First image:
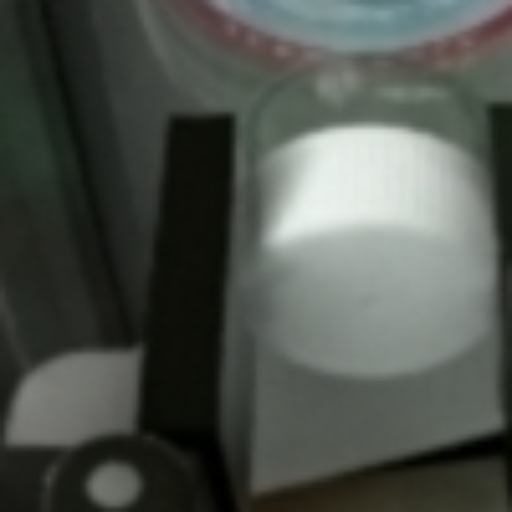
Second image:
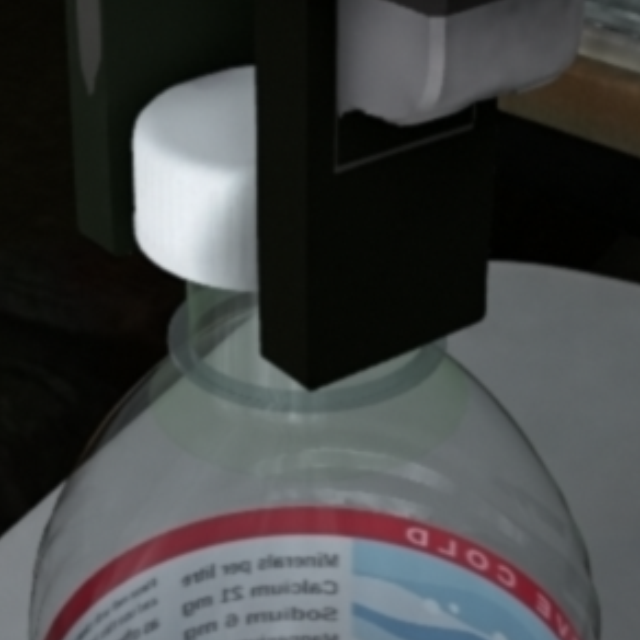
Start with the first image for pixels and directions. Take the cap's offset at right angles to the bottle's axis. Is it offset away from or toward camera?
Toward
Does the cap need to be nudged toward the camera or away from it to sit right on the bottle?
Away from it
